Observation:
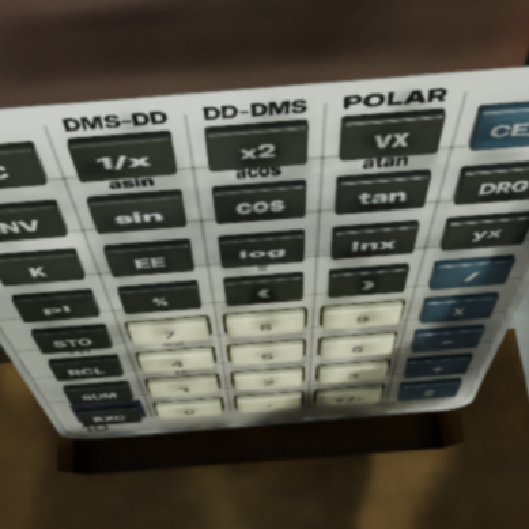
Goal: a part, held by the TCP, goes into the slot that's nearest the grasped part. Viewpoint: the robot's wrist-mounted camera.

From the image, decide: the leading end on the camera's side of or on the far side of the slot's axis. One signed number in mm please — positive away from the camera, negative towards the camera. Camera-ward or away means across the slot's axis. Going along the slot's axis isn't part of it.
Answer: -0.3
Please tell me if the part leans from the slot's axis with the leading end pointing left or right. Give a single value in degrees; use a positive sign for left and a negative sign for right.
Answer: -1.6
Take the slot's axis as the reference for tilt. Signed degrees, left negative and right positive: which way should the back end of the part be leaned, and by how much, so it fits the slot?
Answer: +1.6°
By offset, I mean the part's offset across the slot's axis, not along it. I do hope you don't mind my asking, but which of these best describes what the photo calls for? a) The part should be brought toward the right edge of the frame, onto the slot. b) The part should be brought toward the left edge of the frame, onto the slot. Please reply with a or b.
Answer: b
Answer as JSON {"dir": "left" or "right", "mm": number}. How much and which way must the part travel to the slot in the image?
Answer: {"dir": "left", "mm": 0.8}
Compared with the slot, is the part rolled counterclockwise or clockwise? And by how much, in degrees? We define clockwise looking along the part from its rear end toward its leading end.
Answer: 0.2 degrees clockwise
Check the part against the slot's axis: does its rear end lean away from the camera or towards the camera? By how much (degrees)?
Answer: 4.6 degrees towards
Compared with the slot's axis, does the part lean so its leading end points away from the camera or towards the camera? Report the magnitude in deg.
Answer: 4.6 degrees away
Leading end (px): [264, 396]
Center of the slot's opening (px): [259, 422]
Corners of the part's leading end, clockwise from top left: [70, 383], [453, 352], [462, 410], [70, 441]
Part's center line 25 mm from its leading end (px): [260, 340]
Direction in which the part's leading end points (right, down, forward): [0.03, 0.35, 0.94]
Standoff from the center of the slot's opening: 12.1 mm
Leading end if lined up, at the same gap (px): [259, 395]
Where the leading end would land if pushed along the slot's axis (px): [263, 423]
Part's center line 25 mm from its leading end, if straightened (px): [265, 328]
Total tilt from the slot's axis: 4.9 degrees
